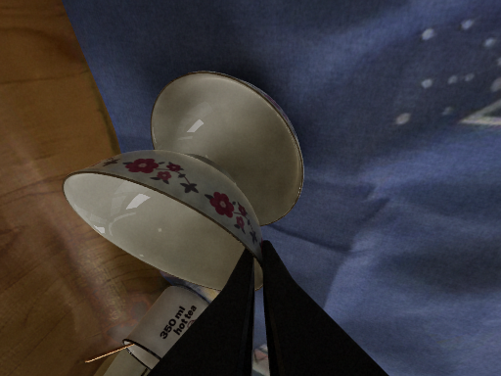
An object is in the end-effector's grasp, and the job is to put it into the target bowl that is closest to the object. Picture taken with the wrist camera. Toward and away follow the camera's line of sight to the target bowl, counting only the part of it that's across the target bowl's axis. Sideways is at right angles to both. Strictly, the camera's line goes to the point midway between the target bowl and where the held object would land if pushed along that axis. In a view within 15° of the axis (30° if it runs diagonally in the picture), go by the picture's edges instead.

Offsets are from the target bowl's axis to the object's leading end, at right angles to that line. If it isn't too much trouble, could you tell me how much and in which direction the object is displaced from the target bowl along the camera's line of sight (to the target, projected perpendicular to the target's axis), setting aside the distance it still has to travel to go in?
5.3 mm away from the camera
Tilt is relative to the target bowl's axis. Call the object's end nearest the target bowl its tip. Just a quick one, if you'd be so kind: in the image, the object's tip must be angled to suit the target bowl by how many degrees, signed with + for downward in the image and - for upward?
+13°
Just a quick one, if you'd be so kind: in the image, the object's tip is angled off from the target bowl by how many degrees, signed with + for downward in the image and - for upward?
-13°
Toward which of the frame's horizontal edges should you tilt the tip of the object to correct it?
Toward the bottom edge
